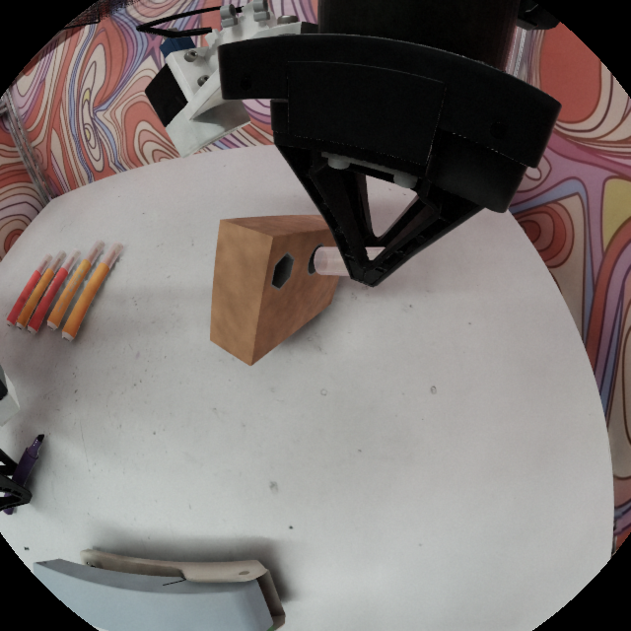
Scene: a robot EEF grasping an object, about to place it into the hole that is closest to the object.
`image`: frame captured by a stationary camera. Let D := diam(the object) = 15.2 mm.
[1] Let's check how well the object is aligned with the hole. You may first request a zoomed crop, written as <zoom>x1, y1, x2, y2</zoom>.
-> <zoom>260, 200, 360, 300</zoom>
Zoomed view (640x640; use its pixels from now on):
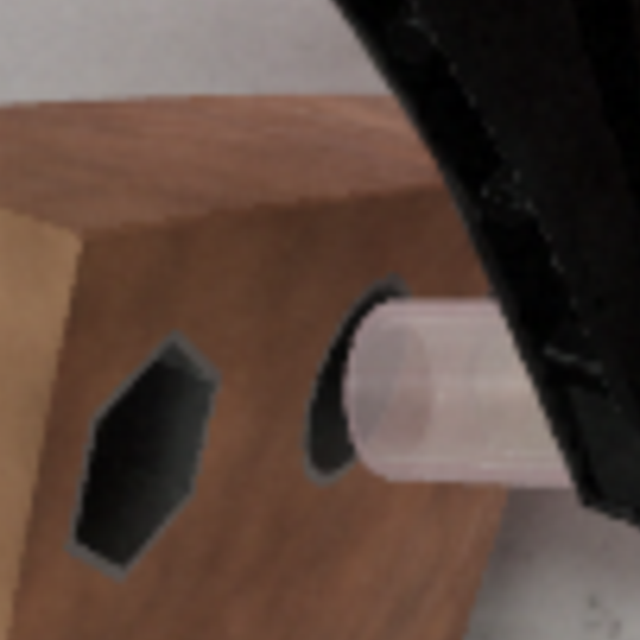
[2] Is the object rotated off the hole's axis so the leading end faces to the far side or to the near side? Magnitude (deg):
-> 14° to the far side
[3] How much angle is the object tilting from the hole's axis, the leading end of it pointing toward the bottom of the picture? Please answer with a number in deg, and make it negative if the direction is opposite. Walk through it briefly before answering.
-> Leading end at x=393, y=390
10 mm back along its center line: x=497, y=392
If it were straight, that would be at x=498, y=432
The difference has a component of 36.3 px toward the top of the picture
At about 12.05 px/mm, that's 36.3 / 12.05 = 3.0 mm
Its back end leans asin(3.0 / 10) = 17° that way, so its leading end points toward the bottom of the picture
Answer: 17
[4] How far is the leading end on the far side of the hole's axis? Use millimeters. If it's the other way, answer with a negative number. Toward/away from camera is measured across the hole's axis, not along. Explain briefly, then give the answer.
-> Leading end at x=393, y=390, hole at x=359, y=381
Gap along the axis ≈ 3.1 mm
Pushed straight in, it lands at x=361, y=378
Its miss has a component of 0.9 px to the far side
Scale that way ≈ 4.26 px/mm
Offset = 0.9 / 4.26 = 0.2 mm
Answer: 0.2
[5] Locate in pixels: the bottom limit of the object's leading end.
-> x=383, y=478
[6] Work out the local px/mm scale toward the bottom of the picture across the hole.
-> 11.6
